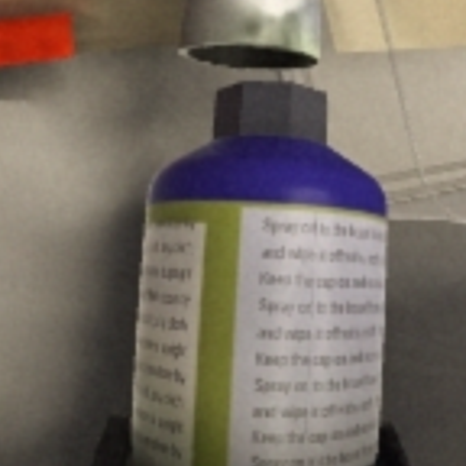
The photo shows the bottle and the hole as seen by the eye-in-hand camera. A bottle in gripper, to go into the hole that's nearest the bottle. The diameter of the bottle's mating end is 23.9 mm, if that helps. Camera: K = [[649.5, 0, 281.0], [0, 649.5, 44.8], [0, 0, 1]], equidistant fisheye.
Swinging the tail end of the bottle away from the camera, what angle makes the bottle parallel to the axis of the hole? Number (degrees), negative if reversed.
10

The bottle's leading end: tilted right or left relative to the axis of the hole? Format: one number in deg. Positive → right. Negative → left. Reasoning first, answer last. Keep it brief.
Leading end at (273, 98)
50 mm back along its center line: (261, 328)
If it were straight, that would be at (258, 322)
The difference has a component of 1.5 px right
At about 4.71 px/mm, that's 1.5 / 4.71 = 0.3 mm
Its tail end leans asin(0.3 / 50) = 0° that way
=> 0

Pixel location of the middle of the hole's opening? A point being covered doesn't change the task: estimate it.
(248, 58)

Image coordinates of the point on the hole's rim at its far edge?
(249, 68)

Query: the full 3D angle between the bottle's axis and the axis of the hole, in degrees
10°
